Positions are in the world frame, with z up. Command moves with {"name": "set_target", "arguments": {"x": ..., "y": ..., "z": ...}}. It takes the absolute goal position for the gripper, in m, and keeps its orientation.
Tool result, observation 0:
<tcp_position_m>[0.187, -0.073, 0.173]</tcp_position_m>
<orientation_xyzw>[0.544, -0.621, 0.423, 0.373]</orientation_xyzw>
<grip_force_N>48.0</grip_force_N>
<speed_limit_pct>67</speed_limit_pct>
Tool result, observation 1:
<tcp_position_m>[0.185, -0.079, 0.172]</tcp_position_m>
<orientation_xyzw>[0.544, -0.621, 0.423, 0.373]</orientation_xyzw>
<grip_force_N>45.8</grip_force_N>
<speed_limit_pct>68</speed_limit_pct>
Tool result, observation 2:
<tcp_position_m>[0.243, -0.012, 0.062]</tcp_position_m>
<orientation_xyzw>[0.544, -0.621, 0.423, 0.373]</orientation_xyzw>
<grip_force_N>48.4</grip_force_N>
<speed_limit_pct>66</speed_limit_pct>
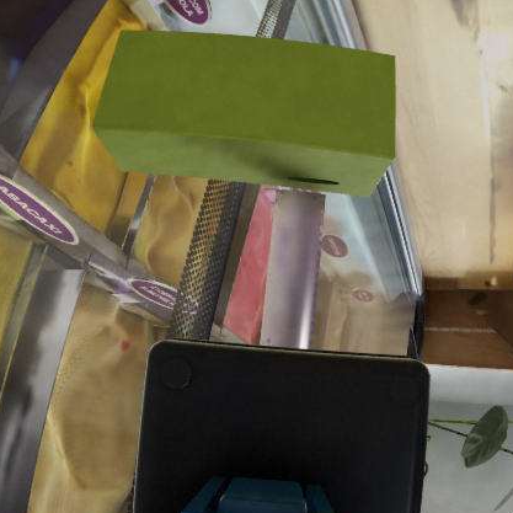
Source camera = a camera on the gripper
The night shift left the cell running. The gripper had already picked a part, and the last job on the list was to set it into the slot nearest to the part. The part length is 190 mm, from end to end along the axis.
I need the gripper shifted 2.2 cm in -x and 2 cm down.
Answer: {"name": "set_target", "arguments": {"x": 0.221, "y": -0.012, "z": 0.042}}
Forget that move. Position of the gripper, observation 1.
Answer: [0.185, -0.079, 0.172]
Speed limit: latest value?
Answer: 66%
